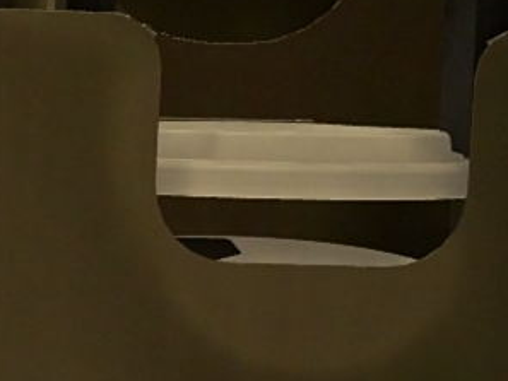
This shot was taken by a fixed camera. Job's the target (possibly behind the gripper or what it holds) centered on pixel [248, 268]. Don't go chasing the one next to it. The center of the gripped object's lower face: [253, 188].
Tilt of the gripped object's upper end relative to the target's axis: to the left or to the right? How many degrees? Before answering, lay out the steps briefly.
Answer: Bottom at [253, 188]
10 mm back along its center line: [255, 137]
If it were straight, that would be at [256, 137]
The difference has a component of 1.2 px to the left
At about 5.14 px/mm, that's 1.2 / 5.14 = 0.2 mm
Its upper end leans asin(0.2 / 10) = 1° that way, so its bottom points to the right
Final answer: 1° left

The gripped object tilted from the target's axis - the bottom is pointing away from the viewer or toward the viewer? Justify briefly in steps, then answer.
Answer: If it were straight, the gripped object would be seen about 81° from end-on
It's seen about 88° from end-on
Its upper end leans 88 - 81 = 7° away from the viewer, so its bottom points toward the viewer
Final answer: toward

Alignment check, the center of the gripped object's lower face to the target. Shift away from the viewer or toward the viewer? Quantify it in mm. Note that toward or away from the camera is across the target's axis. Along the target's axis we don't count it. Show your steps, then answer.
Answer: Bottom at [253, 188], target at [248, 268]
Gap along the axis ≈ 16.5 mm
Pushed straight on, it lands at [249, 271]
Its miss has a component of 3.0 px toward the viewer
Scale that way ≈ 0.9 px/mm
Offset = 3.0 / 0.9 = 3.3 mm
Final answer: 3.3 mm away
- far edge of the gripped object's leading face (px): [254, 179]
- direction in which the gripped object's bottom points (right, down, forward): [-0.02, 1.00, 0.07]
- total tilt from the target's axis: 7°
